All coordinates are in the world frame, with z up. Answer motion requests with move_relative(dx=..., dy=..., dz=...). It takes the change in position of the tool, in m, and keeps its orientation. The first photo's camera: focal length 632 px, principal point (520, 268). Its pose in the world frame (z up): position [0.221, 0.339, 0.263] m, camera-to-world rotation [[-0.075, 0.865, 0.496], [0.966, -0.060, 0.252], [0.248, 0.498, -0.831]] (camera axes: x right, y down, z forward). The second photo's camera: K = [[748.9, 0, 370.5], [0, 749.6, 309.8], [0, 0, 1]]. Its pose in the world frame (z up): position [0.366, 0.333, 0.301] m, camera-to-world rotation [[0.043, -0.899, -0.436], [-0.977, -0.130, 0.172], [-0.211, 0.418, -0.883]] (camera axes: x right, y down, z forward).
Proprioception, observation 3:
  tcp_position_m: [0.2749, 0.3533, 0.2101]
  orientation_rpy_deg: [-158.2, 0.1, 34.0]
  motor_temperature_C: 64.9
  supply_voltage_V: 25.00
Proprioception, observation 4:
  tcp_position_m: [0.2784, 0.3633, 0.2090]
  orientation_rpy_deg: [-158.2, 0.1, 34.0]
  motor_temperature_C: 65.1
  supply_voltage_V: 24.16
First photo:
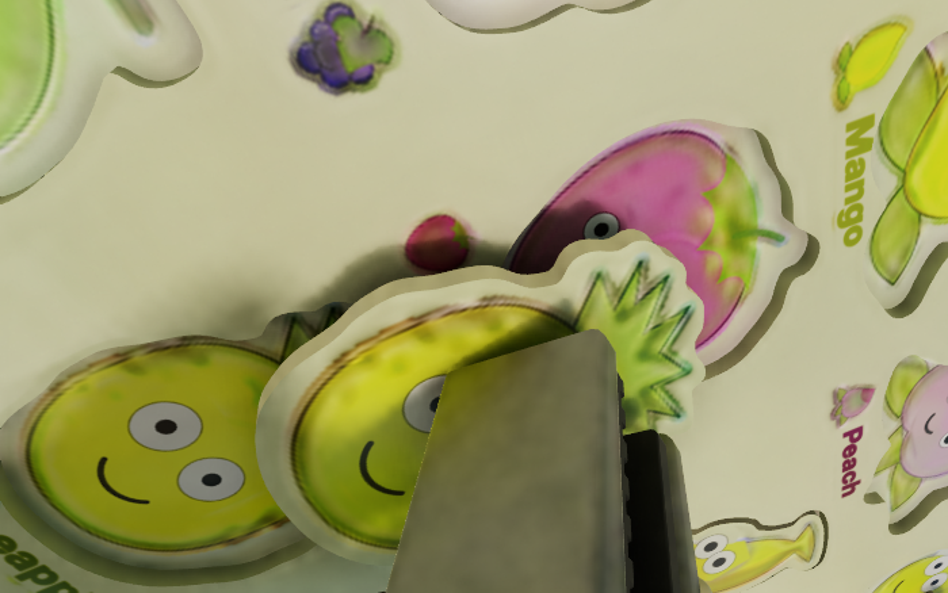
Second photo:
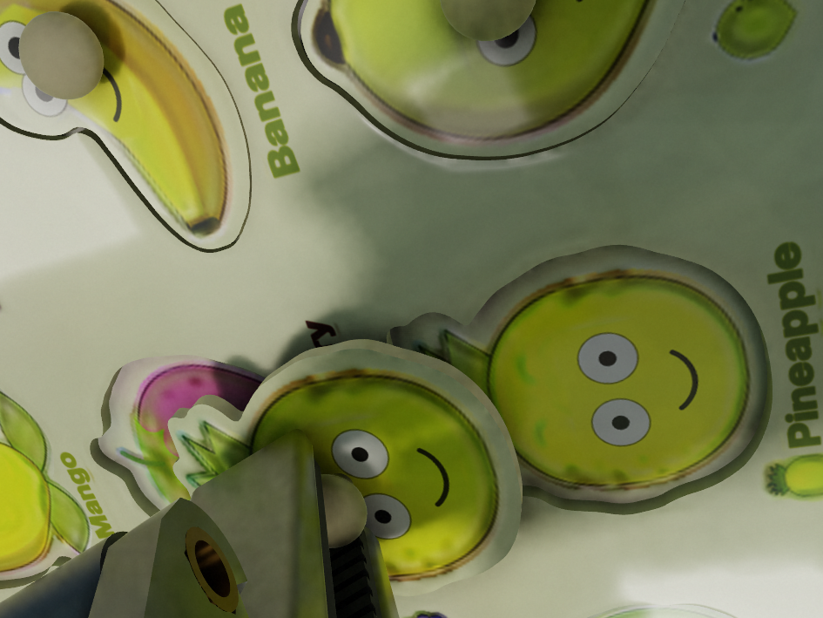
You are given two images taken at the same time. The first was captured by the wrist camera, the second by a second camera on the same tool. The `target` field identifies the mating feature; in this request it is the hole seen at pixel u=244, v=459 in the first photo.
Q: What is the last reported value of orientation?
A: [-158.2, 0.1, 34.0]

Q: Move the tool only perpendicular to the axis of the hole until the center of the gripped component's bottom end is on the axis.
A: move_relative(dx=0.0160, dy=-0.0365, dz=0.0000)
